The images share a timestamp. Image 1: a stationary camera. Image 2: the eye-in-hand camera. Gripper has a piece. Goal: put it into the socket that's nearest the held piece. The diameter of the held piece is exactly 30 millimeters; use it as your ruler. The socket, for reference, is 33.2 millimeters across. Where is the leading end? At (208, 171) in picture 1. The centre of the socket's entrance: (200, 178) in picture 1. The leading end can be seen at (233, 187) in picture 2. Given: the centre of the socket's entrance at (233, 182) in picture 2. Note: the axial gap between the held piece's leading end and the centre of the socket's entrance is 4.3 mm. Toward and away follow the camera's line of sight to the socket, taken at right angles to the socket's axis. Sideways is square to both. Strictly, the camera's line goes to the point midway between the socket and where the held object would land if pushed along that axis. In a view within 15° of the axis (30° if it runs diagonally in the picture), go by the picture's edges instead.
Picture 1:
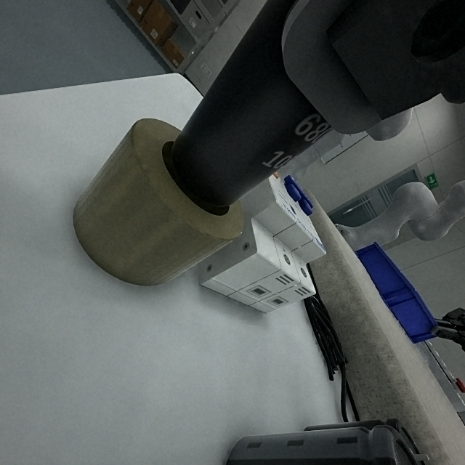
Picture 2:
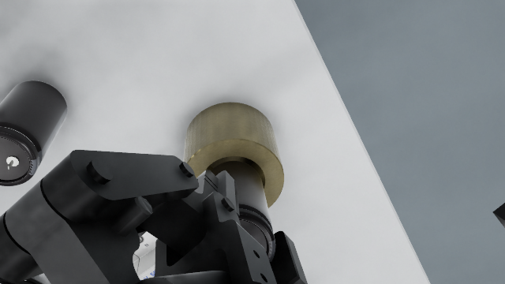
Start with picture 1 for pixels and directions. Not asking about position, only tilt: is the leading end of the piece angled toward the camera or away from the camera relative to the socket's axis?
Away
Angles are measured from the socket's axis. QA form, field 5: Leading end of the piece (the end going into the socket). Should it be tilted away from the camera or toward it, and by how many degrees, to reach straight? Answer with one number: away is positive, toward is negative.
-16°
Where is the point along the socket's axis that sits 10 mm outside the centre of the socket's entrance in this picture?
(219, 161)
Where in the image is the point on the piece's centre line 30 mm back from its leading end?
(269, 108)
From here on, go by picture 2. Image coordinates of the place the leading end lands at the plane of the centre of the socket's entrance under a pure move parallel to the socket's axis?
(233, 182)
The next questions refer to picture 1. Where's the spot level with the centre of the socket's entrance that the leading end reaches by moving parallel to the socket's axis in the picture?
(200, 178)
